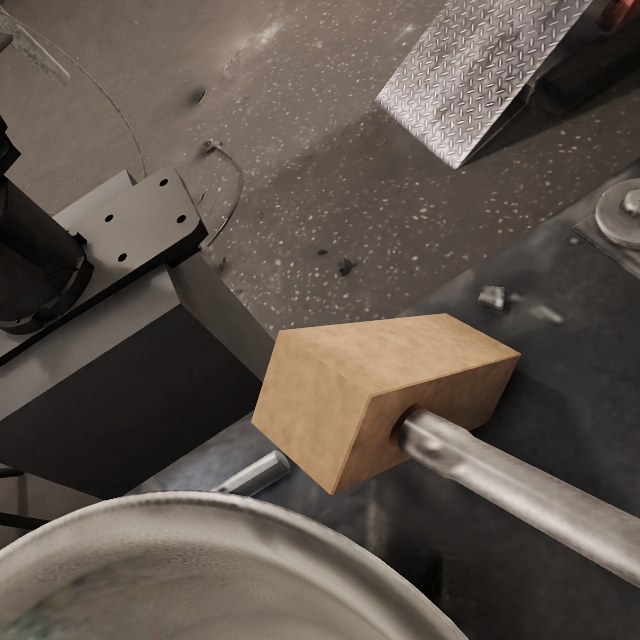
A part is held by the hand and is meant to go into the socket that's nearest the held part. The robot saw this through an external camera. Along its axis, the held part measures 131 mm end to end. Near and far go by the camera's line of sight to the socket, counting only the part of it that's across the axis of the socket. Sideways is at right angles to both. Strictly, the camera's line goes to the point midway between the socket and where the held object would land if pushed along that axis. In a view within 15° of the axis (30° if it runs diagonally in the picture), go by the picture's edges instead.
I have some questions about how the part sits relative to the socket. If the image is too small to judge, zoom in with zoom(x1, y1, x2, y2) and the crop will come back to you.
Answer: zoom(360, 330, 610, 580)
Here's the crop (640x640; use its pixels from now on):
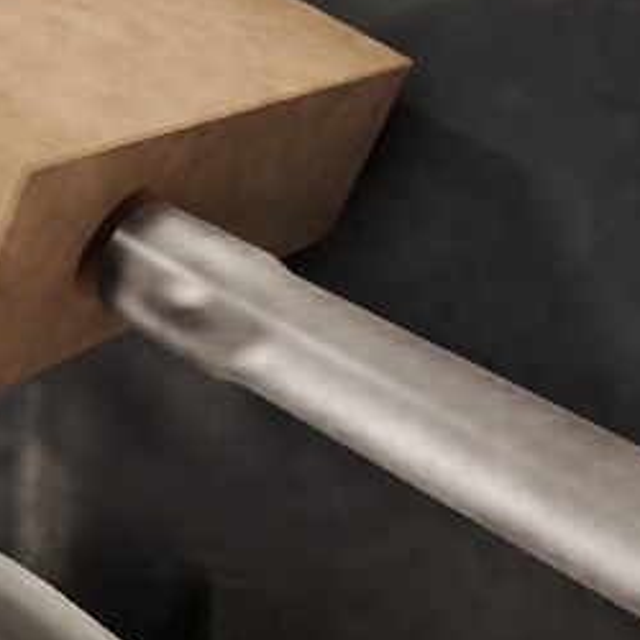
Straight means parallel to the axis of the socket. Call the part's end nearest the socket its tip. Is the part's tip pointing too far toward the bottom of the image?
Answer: Yes
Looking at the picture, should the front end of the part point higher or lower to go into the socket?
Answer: higher
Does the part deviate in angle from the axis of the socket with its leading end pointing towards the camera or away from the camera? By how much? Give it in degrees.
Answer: 12 deg away
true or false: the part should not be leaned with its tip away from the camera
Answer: true
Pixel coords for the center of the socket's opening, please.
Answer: (120,247)
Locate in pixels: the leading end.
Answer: (141,261)
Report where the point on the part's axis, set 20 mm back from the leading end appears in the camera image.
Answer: (305,351)
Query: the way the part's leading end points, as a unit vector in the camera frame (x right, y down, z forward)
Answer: [-0.64, -0.27, 0.71]
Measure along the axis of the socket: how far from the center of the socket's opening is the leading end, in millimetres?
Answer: 3.0 mm
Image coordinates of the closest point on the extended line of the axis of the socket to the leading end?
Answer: (142,263)
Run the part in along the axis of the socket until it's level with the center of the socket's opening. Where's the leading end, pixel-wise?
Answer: (119,245)
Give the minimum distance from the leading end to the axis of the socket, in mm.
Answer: 0.6
